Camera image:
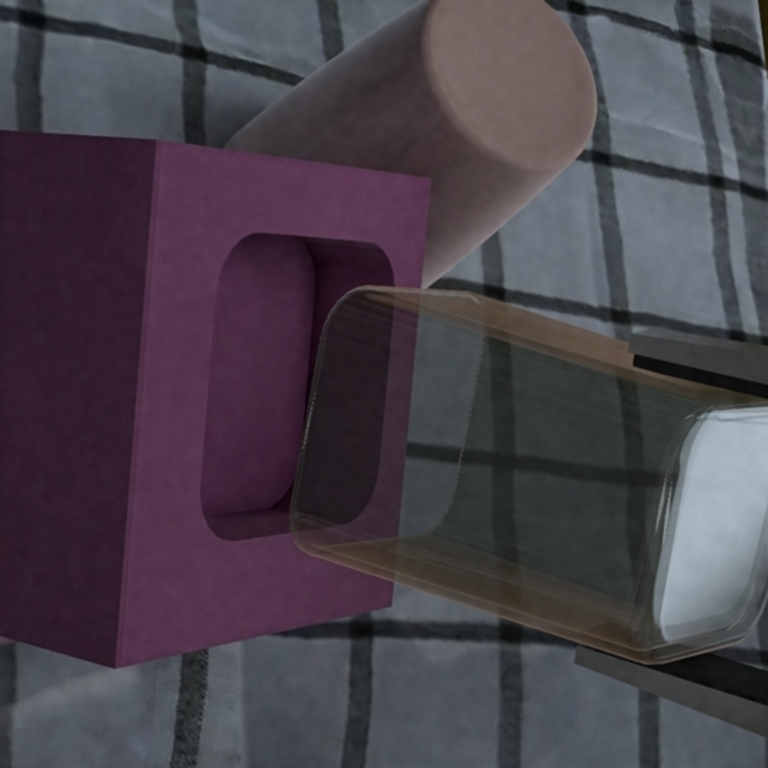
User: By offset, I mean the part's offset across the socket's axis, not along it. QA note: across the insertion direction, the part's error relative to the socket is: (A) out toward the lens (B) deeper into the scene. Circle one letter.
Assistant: B
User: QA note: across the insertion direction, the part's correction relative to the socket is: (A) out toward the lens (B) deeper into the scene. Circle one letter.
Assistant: A
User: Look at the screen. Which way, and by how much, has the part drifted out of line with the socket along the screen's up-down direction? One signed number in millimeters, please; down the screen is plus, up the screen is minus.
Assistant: +4.5 mm
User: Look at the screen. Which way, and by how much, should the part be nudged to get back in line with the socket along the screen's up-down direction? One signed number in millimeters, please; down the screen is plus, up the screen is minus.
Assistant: -4.5 mm
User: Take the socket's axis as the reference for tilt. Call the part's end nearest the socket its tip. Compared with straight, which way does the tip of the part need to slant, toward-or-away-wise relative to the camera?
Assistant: Toward the camera
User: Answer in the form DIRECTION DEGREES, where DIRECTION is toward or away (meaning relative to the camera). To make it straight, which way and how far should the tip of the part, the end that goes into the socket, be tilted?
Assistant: toward 3.9
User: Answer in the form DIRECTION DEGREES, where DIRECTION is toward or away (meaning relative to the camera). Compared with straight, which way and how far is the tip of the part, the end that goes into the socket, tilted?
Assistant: away 3.9
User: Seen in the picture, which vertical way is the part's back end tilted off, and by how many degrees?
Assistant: Down, 7.0°
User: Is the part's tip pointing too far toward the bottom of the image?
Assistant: No
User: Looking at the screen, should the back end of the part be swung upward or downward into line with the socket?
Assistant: upward
